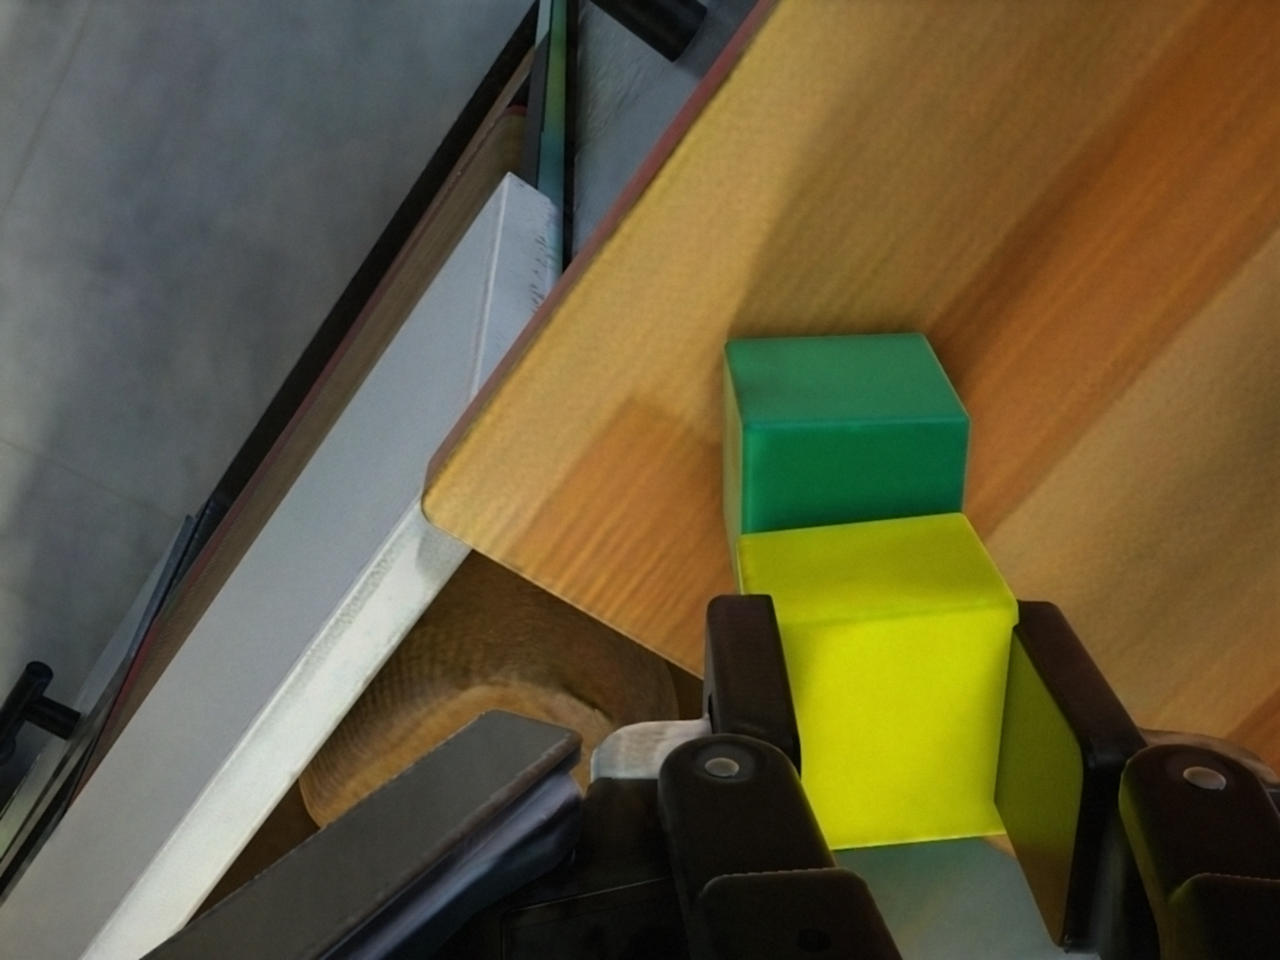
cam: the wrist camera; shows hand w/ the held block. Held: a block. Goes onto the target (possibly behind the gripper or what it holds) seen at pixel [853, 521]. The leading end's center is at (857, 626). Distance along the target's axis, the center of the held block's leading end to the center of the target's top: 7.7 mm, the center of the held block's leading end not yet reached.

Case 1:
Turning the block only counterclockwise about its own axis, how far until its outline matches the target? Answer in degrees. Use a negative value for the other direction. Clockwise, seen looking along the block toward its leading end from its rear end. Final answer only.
-5
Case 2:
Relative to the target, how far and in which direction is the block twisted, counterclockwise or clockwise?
It's twisted 5° counterclockwise.
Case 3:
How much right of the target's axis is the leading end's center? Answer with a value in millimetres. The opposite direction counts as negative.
-3.7
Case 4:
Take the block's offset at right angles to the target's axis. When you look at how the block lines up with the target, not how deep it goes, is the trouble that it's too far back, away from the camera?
Yes
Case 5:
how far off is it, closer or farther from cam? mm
farther, 10.6 mm
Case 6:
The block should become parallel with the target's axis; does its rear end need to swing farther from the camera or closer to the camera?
farther
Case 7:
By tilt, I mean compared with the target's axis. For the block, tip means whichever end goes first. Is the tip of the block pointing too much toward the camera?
No
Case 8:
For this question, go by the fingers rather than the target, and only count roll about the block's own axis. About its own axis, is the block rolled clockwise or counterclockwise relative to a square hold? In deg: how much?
8° counterclockwise
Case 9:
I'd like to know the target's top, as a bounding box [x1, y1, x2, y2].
[742, 418, 972, 618]
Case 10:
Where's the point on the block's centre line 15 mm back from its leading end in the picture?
(873, 676)
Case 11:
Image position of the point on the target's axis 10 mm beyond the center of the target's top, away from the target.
(866, 561)
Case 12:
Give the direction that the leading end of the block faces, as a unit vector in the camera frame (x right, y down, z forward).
[0.01, -0.31, 0.95]
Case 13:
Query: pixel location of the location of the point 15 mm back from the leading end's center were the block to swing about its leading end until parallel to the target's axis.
(878, 695)
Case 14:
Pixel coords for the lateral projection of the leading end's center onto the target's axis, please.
(863, 551)
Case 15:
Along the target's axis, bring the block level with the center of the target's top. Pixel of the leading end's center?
(847, 594)
